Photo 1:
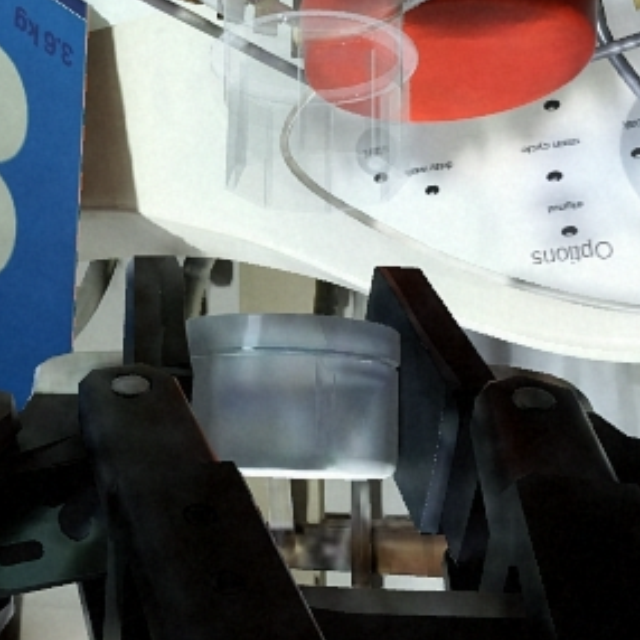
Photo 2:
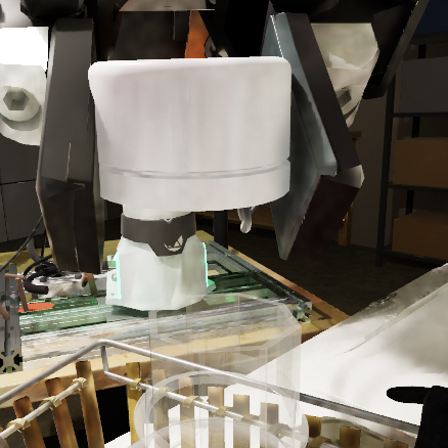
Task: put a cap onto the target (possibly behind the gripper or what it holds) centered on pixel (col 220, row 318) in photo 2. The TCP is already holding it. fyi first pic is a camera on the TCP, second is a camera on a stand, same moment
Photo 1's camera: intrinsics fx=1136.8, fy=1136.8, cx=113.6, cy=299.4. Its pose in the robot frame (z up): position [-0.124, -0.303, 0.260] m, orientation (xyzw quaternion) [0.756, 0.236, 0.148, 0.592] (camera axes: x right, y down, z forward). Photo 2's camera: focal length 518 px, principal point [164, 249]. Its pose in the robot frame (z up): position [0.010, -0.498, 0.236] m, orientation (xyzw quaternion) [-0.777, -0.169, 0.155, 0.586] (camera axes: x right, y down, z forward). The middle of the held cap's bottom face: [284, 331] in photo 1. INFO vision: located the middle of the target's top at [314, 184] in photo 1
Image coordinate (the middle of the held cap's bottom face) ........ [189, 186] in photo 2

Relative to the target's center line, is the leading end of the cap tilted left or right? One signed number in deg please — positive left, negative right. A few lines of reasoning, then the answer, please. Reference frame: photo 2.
Leading end at [189, 186]
10 mm back along its center line: [189, 123]
If it were straight, that would be at [187, 123]
The difference has a component of 1.5 px right
At about 6.38 px/mm, that's 1.5 / 6.38 = 0.2 mm
Its tail end leans asin(0.2 / 10) = 1° that way, so its leading end points left
Answer: 1

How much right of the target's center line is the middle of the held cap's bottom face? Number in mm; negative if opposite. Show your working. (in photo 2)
Leading end at [189, 186], target at [220, 318]
Gap along the axis ≈ 22.7 mm
Pushed straight on, it lands at [193, 316]
Its miss has a component of 26.7 px left
Scale that way ≈ 5.81 px/mm
Offset = 26.7 / 5.81 = 4.6 mm
Answer: -4.6

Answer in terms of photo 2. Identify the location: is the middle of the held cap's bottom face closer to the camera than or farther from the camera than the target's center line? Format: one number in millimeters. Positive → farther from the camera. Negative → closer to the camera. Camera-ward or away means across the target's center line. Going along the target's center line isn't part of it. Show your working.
Photo 2: leading end at [189, 186], target at [220, 318]
Photo 1: leading end at [284, 331], target at [314, 184]
Let g be the gap along the axis, d the offset away from photo 2's camera, and s the offset to the right in photo 2
s ≈ -4.6 mm
In photo 2 it looks 21.4 mm out along the axis: 0.92 g + 0.39 d + 0.01 s = 21.4
In photo 1 it looks 20.3 mm out along the axis: 0.93 g - 0.34 d + 0.12 s = 20.3
Solving: g = 22.8 mm, d = 1.1 mm
Answer: 1.1

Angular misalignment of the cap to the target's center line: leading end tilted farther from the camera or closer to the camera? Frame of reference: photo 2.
Farther

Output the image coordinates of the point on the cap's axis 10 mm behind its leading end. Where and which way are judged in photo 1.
[282, 404]

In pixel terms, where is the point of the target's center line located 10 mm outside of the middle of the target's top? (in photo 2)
[219, 262]

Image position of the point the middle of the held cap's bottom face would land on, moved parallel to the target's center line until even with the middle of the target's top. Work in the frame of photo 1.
[286, 177]

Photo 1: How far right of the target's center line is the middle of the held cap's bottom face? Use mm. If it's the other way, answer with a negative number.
-3.9
